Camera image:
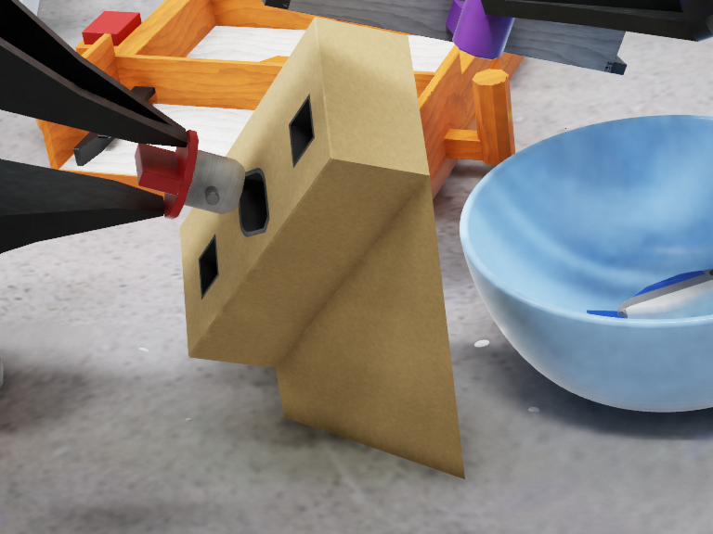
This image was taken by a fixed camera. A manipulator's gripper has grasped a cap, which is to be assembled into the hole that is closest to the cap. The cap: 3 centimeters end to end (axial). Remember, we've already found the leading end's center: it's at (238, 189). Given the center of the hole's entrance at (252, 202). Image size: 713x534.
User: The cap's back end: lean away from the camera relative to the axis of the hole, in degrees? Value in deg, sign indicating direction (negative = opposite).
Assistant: 8

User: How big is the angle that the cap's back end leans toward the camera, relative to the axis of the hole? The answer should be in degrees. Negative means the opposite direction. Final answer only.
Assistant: -8

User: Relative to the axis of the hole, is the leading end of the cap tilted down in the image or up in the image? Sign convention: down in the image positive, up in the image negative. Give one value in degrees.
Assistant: 5

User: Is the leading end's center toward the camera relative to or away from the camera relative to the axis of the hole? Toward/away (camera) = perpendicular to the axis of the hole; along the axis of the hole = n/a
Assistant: Toward

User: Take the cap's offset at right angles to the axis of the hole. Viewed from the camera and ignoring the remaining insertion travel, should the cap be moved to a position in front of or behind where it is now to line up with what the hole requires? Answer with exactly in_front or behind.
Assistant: behind

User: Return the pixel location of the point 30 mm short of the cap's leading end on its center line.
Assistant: (139, 164)

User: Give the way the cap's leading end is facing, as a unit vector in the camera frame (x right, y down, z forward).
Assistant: [0.93, 0.23, 0.27]

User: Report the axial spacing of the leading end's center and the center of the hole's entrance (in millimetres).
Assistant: 6.5 mm

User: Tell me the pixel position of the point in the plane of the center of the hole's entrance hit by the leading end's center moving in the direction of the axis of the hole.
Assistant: (258, 192)

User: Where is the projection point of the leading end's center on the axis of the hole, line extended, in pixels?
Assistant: (232, 199)

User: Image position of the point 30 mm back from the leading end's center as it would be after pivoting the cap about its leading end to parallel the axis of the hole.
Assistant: (141, 173)
